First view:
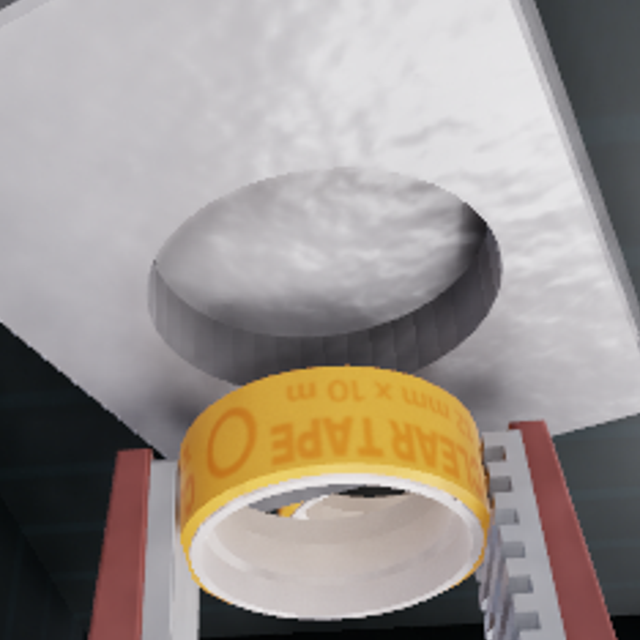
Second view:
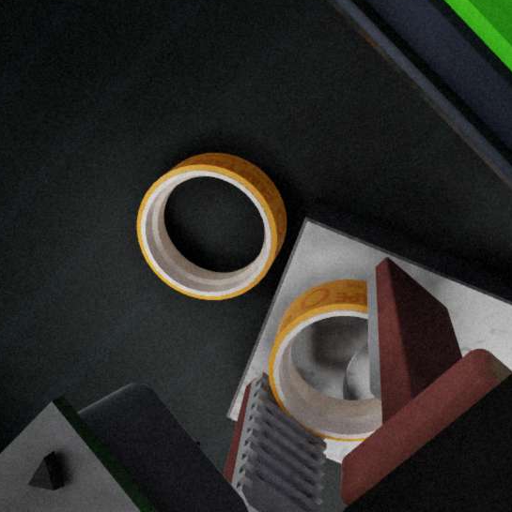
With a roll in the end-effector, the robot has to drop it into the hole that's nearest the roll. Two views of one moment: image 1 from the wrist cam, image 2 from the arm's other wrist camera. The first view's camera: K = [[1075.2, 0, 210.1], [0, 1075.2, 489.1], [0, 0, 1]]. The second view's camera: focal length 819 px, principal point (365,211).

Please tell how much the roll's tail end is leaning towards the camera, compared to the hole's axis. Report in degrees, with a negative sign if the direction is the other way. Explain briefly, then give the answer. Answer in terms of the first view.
Leading end at (327,454)
10 mm back along its center line: (332,528)
If it were straight, that would be at (333,531)
The difference has a component of 2.8 px nearer to the camera
At about 3.91 px/mm, that's 2.8 / 3.91 = 0.7 mm
Its tail end leans asin(0.7 / 10) = 4° that way, so its leading end points further from the camera
Answer: 4
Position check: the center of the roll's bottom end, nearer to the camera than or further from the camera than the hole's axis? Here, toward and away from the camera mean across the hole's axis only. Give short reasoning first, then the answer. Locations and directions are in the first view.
The first view: leading end at (327,454), hole at (322,297)
The second view: leading end at (351,345), hole at (415,393)
Let g be the gap along the axis, d the offset away from the first view's camera, and s the offset to the right in the first view
s ≈ -0.8 mm
In the first view it looks 18.0 mm out along the axis: 0.79 g + 0.62 d = 18.0
In the second view it looks -9.4 mm out along the axis: 0.5 g - 0.56 d + 0.66 s = -9.4
Solving: g = 6.1 mm, d = 21.3 mm
Answer: further
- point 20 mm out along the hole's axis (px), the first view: (336,468)
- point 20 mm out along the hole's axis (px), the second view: (411,440)
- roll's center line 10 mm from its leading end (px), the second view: (348,368)
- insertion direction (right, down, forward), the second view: [0.10, -0.30, 0.95]
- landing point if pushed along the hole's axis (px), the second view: (354,333)
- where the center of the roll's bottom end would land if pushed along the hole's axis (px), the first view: (323,409)
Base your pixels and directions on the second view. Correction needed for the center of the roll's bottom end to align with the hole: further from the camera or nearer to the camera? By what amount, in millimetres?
further, 13.0 mm
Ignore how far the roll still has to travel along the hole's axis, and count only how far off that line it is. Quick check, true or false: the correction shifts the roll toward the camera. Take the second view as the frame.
False
